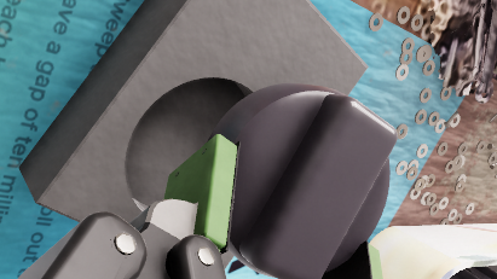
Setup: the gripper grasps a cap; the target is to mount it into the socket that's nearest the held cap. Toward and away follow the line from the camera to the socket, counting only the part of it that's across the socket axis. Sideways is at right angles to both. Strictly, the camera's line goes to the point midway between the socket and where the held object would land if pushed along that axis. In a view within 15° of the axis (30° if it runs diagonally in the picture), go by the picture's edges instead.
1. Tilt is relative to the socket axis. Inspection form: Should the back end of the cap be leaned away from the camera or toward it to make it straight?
The back end should be leaned 14.5° away from the camera.
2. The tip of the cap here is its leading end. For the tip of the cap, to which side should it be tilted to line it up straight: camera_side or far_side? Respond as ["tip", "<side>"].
["tip", "camera_side"]
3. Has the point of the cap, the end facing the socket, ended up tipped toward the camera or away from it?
Away from it
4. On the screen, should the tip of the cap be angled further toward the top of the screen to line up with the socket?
Yes
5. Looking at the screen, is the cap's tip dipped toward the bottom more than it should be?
Yes
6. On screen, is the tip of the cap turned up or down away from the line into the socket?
down
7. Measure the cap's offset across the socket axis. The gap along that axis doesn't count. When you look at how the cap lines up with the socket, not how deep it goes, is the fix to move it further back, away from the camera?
No
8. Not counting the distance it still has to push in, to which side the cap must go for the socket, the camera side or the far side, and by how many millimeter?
To the camera side, 2 mm.
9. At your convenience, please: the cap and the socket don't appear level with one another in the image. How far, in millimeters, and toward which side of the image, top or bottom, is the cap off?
Toward the top, 12 mm
